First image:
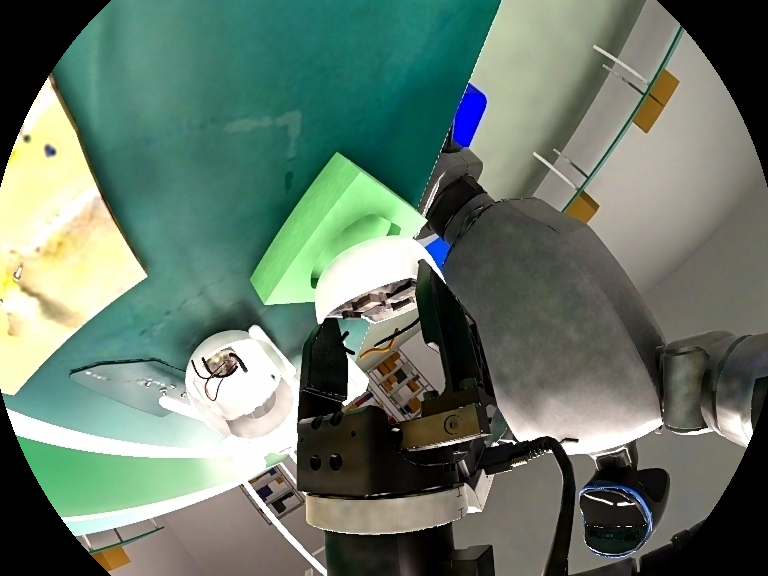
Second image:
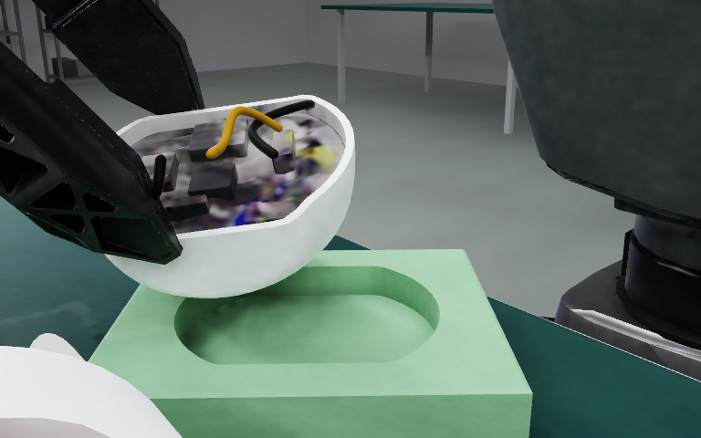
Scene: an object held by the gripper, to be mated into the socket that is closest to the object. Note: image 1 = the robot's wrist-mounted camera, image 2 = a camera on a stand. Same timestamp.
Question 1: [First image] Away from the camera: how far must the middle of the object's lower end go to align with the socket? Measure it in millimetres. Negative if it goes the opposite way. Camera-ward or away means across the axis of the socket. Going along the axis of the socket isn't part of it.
24.8
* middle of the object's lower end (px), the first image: (371, 262)
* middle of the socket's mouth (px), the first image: (358, 256)
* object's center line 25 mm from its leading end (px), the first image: (385, 299)
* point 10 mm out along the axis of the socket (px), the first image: (367, 265)
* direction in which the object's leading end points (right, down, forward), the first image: [-0.33, -0.90, 0.30]
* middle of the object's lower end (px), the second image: (236, 231)
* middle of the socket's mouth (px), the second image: (308, 307)
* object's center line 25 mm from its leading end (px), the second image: (217, 166)
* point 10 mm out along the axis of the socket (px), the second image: (307, 278)
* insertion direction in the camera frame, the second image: [0.01, 0.95, 0.32]
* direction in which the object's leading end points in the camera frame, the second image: [0.13, 0.78, 0.61]
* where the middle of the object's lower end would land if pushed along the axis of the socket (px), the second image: (240, 293)
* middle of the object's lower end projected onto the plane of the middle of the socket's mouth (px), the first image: (351, 240)

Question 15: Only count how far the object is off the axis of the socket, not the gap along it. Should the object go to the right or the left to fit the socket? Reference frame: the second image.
It should go to the right.

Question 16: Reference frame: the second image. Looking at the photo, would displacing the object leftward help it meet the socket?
No
